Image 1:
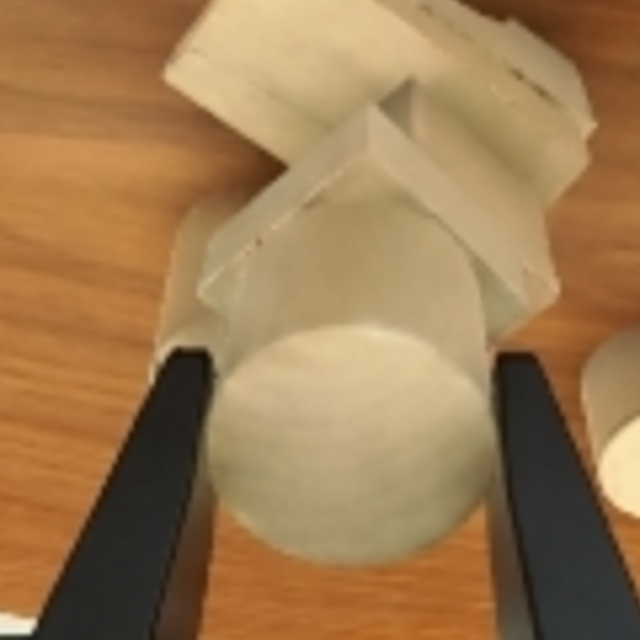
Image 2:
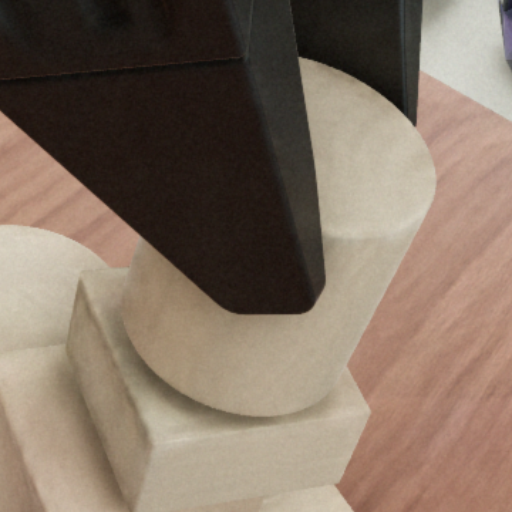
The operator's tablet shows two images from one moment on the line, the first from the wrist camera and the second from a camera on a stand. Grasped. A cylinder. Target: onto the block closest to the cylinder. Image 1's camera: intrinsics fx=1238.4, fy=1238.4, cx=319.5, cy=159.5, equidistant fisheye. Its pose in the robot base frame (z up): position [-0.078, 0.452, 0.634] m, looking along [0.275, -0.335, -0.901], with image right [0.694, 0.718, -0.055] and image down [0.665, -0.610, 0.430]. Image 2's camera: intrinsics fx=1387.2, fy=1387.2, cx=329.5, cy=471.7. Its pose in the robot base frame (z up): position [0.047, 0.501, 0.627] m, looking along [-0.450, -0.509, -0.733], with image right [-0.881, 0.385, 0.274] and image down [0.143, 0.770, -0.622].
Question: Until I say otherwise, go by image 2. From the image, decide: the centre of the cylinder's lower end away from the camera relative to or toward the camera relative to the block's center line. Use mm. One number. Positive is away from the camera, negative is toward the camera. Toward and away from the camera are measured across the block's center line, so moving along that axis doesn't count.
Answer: 0

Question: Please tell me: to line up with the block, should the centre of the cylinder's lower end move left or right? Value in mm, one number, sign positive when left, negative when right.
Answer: 1

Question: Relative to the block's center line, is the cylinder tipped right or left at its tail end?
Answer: right

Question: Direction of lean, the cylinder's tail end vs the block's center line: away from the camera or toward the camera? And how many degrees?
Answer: 1 deg toward

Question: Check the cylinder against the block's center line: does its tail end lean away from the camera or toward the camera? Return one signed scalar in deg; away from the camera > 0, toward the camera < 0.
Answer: -1

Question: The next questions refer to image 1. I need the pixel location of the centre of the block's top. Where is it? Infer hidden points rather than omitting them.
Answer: (362, 302)

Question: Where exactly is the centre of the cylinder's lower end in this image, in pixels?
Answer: (358, 309)

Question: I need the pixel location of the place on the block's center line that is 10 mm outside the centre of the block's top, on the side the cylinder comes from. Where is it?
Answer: (360, 349)

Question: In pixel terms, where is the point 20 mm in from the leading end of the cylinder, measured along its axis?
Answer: (354, 399)

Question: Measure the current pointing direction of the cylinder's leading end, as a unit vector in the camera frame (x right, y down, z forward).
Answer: [0.05, -0.36, 0.93]

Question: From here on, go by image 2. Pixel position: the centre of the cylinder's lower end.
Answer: (234, 326)

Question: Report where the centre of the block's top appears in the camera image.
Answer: (225, 339)

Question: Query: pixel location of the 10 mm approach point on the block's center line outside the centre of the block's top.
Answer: (243, 282)

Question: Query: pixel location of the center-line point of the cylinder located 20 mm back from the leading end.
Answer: (285, 209)

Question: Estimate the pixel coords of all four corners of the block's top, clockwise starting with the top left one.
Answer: (77, 267), (288, 251), (374, 412), (151, 444)

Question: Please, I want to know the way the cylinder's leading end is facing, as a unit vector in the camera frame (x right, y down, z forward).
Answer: [-0.34, 0.58, 0.74]

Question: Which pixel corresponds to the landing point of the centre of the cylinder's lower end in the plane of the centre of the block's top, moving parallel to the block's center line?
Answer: (230, 339)

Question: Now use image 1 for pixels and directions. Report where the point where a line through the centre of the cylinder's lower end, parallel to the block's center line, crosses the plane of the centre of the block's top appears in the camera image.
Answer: (359, 299)

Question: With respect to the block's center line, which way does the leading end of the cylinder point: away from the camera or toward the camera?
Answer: away

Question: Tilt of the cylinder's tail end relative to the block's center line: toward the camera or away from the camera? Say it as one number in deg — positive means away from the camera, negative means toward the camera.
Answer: -4
